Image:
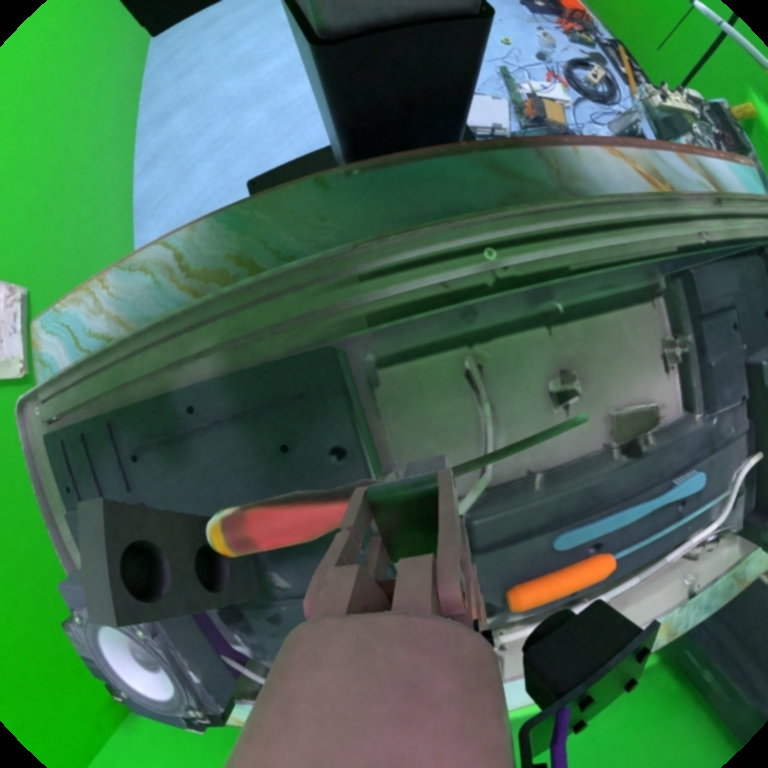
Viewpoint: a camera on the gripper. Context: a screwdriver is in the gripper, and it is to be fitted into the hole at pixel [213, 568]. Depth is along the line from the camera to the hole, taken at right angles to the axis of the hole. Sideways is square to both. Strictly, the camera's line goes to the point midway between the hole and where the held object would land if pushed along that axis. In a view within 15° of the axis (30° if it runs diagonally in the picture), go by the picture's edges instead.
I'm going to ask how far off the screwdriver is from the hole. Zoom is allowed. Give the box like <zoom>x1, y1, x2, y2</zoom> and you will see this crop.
<zoom>130, 400, 340, 610</zoom>
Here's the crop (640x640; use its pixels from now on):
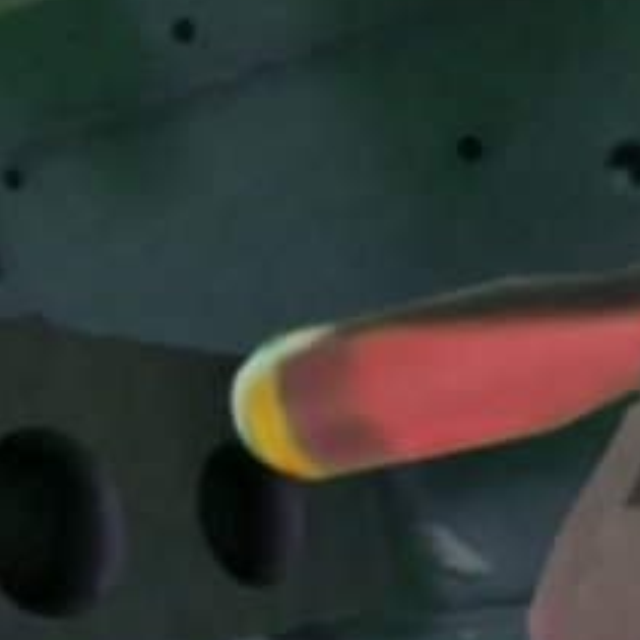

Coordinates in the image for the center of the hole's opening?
(253, 512)

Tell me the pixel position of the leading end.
(267, 412)

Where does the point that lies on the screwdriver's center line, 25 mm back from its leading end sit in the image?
(376, 392)

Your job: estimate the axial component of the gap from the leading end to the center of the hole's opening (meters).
0.009

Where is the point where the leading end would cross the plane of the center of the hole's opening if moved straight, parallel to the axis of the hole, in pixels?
(229, 418)

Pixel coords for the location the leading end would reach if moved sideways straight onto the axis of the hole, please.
(291, 508)

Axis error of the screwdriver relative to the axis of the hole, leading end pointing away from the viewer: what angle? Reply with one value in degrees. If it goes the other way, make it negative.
0

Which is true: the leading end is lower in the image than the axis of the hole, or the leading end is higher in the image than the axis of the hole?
Higher

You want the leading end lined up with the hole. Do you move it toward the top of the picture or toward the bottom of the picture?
Down

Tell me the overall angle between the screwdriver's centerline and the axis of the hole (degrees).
1
